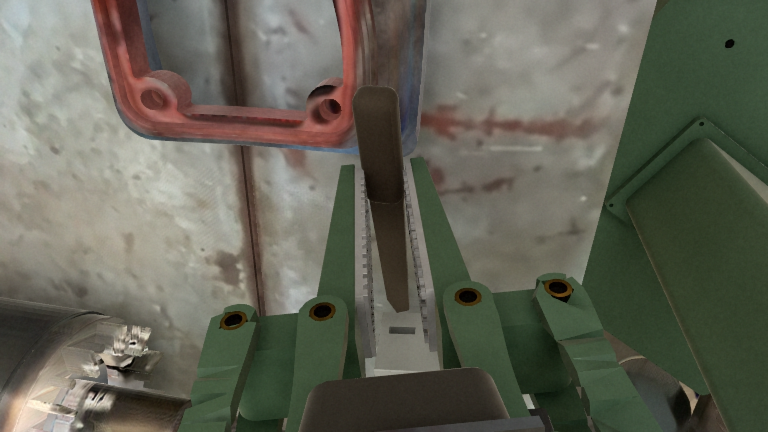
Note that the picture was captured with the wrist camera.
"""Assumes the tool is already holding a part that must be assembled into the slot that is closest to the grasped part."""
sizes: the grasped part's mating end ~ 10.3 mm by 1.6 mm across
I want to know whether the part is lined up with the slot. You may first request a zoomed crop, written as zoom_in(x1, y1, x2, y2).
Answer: zoom_in(330, 230, 450, 350)
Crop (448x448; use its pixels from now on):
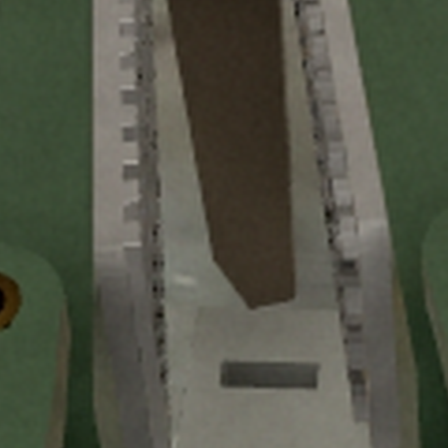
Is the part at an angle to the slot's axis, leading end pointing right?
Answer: No
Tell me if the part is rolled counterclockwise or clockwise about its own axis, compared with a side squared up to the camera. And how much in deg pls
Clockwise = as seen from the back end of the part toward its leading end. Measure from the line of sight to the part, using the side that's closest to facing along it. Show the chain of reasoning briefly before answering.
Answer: Across its leading end, its midline runs from x=247, y=303 to x=269, y=307
Square to the camera, that would run from x=246, y=306 to x=269, y=304
So it's rolled about 18° clockwise
Answer: Clockwise, 18°
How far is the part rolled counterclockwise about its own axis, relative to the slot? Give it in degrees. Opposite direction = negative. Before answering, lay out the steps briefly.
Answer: Across its leading end, its midline runs from x=247, y=303 to x=269, y=307
Matched to the slot, that would run from x=246, y=305 to x=269, y=306
So it's rolled about 6° clockwise
Answer: -6
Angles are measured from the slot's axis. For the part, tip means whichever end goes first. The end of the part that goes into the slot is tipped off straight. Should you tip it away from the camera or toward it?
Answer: toward
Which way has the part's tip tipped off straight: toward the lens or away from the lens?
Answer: Away from the lens, by 5°.
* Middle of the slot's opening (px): x=269, y=374
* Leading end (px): x=258, y=305
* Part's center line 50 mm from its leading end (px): x=228, y=48
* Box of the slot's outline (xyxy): [218, 360, 320, 390]
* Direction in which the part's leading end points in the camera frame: [0.08, 0.68, 0.73]
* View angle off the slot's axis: 36°
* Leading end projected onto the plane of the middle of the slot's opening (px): x=269, y=372
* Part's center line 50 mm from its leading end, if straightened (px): x=209, y=23
